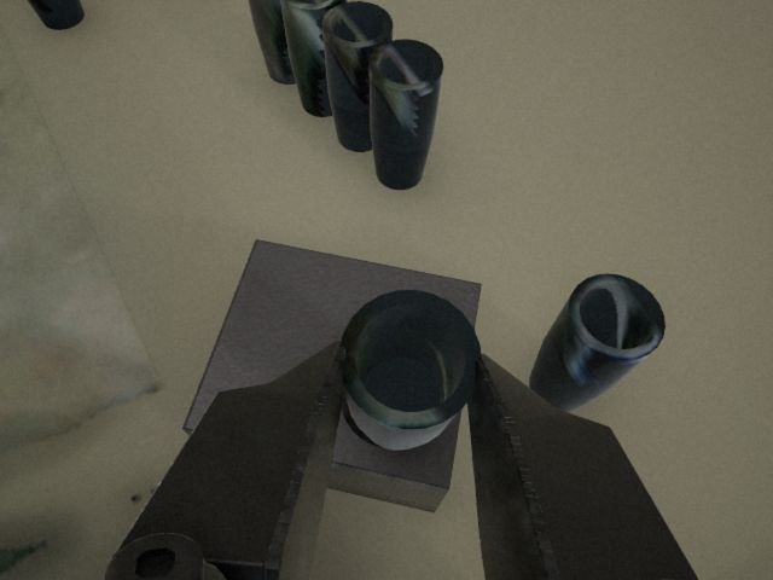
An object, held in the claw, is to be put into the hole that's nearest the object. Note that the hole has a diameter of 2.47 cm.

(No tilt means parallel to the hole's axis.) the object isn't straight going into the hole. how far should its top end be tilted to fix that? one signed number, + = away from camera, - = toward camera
+7°
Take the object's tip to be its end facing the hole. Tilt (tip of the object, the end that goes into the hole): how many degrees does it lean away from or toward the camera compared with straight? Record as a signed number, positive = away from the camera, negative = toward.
7°
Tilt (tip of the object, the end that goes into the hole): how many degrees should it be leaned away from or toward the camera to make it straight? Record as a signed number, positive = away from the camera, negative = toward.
-7°
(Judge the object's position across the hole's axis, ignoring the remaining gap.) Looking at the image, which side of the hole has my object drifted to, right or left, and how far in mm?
Right, 2.1 mm
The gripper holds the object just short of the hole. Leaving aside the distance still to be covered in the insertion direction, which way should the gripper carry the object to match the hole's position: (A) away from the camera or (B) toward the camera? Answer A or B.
A
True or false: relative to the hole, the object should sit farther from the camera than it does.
True
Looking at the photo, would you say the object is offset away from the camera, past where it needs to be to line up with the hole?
No
